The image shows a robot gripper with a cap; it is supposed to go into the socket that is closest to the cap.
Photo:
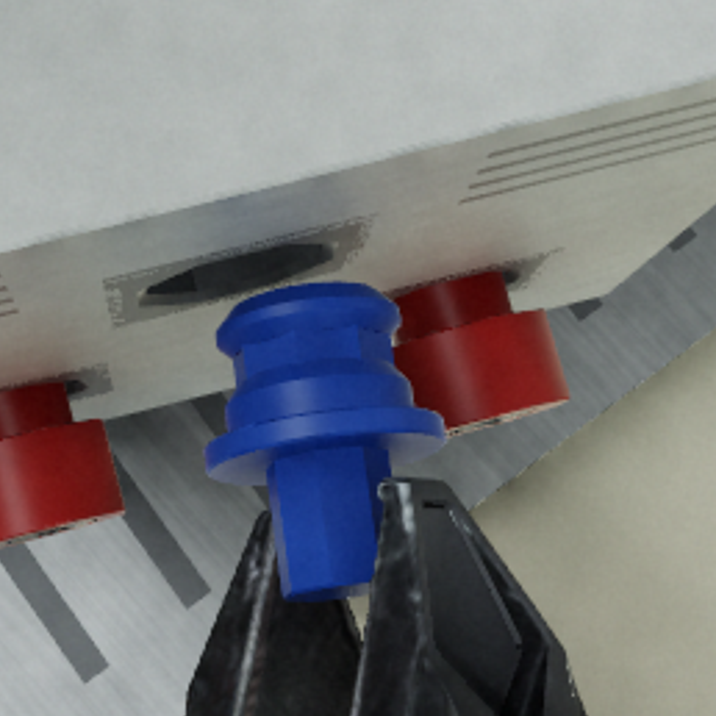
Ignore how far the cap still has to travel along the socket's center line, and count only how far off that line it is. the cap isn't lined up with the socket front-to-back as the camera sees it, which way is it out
forward, toward the camera
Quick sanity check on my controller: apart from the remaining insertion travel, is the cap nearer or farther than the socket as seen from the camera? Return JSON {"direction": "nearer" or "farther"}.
{"direction": "nearer"}
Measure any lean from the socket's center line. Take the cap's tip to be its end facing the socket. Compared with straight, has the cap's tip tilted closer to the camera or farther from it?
Farther from the camera.
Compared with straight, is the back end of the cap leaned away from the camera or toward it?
Toward the camera
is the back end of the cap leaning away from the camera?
no
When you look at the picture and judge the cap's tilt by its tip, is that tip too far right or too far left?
The tip is too far right.
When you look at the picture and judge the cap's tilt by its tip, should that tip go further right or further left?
The tip should go further left.
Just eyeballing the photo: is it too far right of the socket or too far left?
It's too far right.
